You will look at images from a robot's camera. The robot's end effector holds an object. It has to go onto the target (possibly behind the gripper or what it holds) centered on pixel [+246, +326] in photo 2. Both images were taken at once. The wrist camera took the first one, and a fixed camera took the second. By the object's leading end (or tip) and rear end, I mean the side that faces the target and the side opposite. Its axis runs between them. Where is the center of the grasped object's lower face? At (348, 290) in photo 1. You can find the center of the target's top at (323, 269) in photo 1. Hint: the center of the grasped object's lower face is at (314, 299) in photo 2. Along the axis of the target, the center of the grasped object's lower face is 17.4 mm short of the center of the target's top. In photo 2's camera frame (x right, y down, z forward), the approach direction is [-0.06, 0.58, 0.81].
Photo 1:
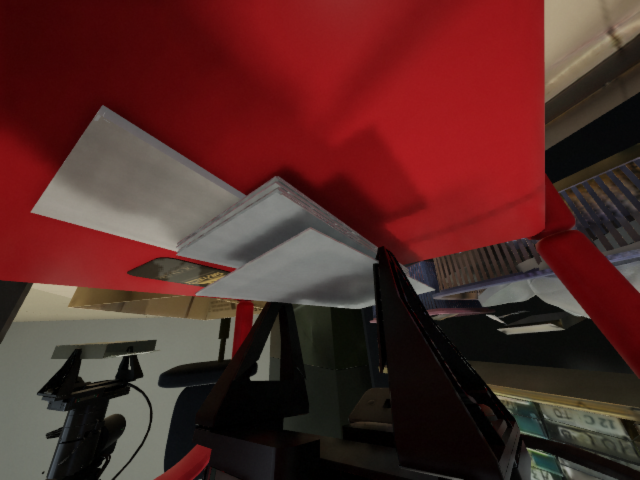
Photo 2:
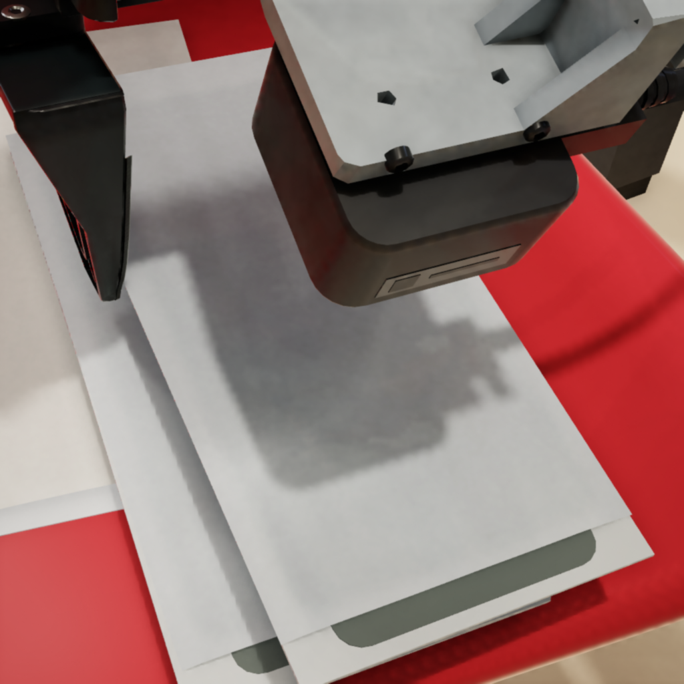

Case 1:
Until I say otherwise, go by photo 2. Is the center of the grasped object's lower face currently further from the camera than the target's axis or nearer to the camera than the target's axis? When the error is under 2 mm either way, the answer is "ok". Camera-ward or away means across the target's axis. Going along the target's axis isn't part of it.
Nearer
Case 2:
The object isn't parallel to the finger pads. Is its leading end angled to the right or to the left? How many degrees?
Unclear from this view: probably between 23° left and 5° right. I'd look again from closer, or from another side.
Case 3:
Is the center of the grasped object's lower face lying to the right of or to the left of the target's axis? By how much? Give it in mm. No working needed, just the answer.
Right, 17 mm
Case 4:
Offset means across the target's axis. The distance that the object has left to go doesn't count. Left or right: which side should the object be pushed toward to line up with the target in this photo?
left
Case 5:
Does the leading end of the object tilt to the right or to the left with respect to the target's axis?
Left
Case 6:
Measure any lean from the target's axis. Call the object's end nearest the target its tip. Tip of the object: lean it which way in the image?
Right
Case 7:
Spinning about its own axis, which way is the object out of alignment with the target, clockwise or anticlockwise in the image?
It's out anticlockwise.
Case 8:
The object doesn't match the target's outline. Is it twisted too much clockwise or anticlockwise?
anticlockwise
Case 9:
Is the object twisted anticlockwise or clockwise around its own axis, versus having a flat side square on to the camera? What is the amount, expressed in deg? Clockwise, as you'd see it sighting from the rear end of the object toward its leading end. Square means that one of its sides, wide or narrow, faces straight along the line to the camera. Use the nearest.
Anticlockwise, 32°
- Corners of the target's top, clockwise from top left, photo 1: (174, 256), (276, 193), (410, 277), (337, 291)
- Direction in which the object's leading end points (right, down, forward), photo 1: [-0.13, -0.88, 0.46]
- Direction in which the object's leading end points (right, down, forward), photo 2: [-0.14, 0.60, 0.79]
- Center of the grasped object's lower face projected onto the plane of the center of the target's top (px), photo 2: (311, 341)
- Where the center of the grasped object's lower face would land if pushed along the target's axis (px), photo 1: (346, 267)
